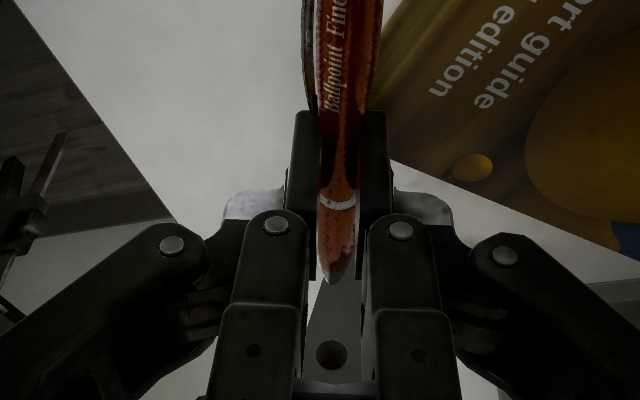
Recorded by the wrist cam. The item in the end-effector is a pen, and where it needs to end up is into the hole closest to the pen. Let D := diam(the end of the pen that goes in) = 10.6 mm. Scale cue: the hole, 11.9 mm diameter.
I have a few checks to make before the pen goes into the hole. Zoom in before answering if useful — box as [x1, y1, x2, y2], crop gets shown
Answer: [220, 180, 440, 400]
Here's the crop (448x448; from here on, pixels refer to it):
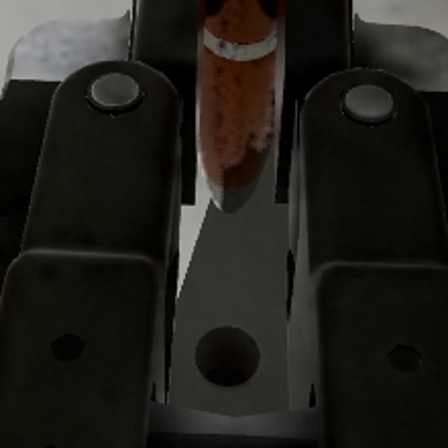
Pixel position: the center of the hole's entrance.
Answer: (227, 356)
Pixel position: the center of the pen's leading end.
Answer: (229, 204)
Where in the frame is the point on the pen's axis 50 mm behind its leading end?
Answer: (242, 35)
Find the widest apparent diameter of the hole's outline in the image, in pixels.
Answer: 65 px
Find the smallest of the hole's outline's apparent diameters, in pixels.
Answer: 60 px
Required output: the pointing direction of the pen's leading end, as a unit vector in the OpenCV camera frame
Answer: [-0.02, 0.55, 0.83]
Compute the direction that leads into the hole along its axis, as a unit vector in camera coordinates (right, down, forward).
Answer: [-0.03, 0.64, 0.77]
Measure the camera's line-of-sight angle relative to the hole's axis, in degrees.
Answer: 26 degrees
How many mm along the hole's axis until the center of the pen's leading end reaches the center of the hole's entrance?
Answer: 35 mm
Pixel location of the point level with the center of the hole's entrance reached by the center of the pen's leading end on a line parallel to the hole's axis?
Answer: (221, 307)
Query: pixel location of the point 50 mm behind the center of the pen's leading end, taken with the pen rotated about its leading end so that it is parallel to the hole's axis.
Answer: (245, 3)
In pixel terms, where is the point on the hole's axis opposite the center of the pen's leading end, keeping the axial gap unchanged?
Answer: (236, 256)
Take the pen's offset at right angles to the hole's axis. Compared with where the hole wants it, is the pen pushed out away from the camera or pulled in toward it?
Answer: Pushed out
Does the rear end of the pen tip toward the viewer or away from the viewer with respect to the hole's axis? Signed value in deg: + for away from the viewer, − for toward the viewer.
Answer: -6
